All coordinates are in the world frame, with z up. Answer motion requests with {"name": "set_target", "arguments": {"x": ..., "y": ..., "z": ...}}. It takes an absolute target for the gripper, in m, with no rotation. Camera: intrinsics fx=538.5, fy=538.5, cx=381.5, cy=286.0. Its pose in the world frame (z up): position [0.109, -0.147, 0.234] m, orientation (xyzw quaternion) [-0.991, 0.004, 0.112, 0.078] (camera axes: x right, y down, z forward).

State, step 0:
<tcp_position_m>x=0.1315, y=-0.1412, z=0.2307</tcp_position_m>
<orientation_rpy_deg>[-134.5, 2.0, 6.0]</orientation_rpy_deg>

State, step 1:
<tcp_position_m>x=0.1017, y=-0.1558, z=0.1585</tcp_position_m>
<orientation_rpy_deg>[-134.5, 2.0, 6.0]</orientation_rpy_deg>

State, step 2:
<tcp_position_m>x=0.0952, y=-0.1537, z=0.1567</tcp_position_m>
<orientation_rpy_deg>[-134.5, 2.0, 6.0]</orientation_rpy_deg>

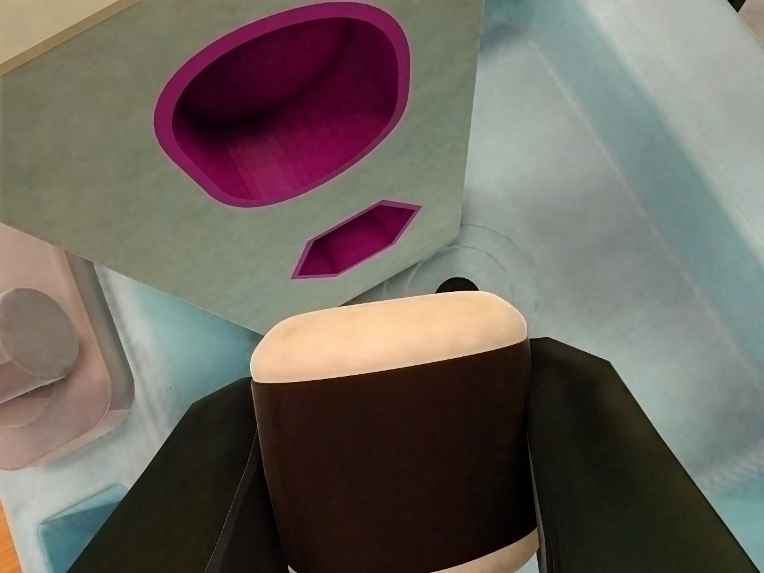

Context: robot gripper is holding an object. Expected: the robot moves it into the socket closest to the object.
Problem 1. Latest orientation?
[-134.5, 2.0, 6.0]

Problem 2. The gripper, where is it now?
x=0.0952, y=-0.1537, z=0.1567
